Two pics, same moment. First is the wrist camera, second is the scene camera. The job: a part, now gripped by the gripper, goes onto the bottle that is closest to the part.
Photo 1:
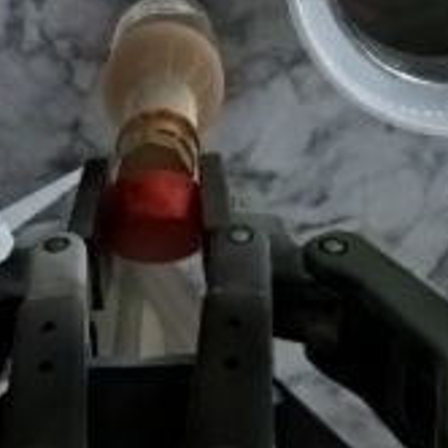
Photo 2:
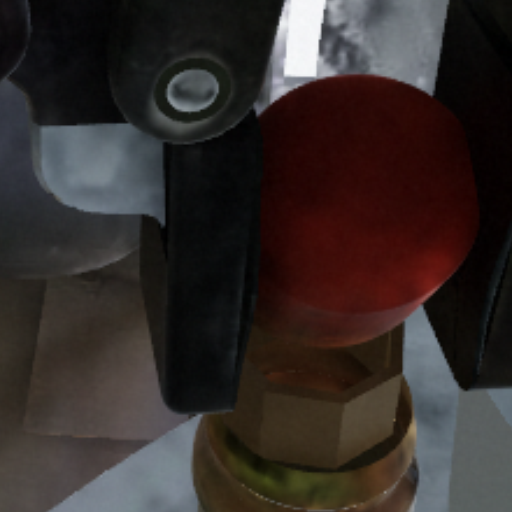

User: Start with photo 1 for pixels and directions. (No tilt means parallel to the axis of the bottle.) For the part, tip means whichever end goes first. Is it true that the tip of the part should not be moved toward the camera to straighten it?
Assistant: Yes
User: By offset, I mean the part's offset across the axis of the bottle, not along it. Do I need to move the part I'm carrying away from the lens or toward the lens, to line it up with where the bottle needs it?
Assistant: I need to move it away from the lens.
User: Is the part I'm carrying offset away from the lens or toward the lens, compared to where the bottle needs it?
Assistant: It's offset toward the lens.
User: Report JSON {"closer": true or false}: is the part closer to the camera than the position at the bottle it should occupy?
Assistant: {"closer": true}
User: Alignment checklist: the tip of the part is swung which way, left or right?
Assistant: left
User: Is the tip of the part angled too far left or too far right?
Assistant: Too far left
